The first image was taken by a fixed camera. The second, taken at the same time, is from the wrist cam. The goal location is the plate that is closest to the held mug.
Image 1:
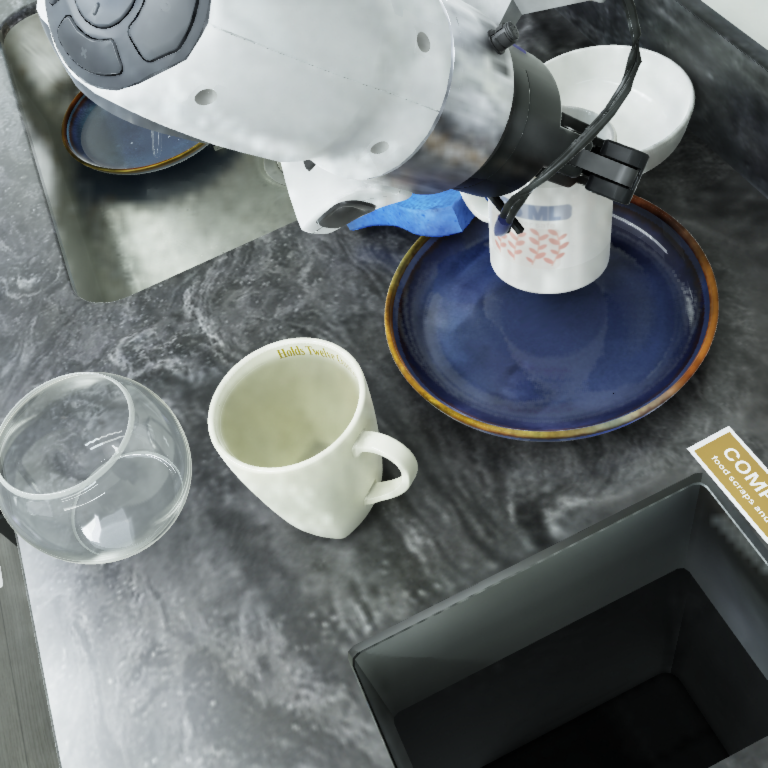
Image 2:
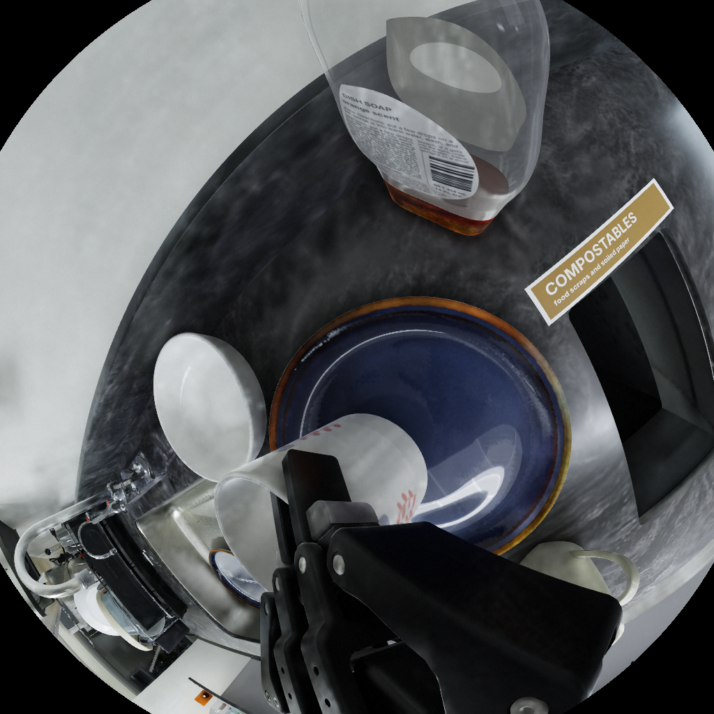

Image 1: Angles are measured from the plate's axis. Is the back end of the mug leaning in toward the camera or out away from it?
away

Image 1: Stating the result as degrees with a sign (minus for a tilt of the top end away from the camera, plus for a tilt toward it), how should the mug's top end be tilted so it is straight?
+10.0°

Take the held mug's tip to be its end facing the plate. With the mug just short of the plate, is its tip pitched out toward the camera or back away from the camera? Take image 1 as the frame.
Out toward the camera

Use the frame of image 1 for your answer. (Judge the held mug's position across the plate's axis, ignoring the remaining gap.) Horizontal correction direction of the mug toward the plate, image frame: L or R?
L

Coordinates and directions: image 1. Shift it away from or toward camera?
Toward

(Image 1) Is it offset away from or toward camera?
Away

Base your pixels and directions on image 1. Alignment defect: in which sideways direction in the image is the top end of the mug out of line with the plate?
Right

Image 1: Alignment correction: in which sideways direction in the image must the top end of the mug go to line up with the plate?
Left

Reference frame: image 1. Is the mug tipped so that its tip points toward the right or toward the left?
Its tip points toward the left.
